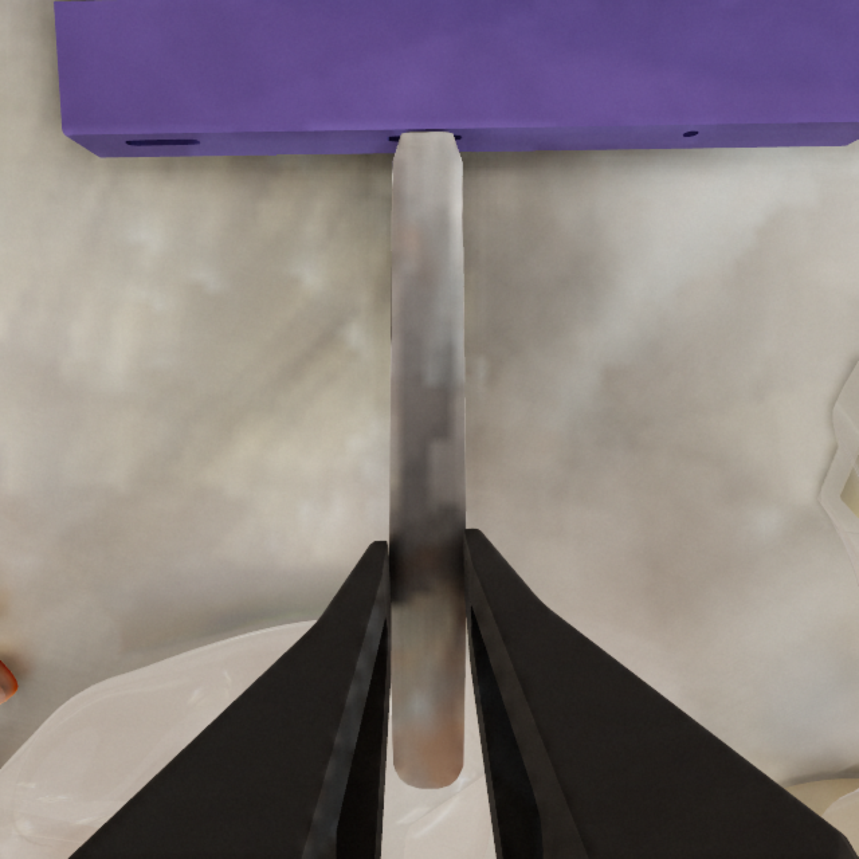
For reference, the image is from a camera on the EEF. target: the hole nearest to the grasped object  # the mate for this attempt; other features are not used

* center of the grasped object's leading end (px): (427, 132)
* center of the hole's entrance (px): (424, 138)
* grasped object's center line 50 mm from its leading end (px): (427, 434)
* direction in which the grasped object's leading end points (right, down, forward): [0.00, -0.94, -0.35]
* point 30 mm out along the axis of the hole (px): (425, 327)
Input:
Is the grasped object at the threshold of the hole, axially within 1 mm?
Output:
yes
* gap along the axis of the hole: 0.6 mm
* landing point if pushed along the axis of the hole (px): (427, 128)
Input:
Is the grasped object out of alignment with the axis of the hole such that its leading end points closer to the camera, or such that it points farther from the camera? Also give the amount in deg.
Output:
closer, 15 degrees
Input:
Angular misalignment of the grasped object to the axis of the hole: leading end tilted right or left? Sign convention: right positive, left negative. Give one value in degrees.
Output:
0
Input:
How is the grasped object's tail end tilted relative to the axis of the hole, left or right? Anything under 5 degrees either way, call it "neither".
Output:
neither
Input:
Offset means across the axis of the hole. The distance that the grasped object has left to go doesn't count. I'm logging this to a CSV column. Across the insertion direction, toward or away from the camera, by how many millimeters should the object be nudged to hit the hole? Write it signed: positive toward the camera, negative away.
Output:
-3.7
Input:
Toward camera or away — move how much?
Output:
3.7 mm away from the camera.
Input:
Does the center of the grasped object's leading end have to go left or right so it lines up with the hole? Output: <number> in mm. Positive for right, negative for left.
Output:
-0.5
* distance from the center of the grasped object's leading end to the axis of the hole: 3.7 mm
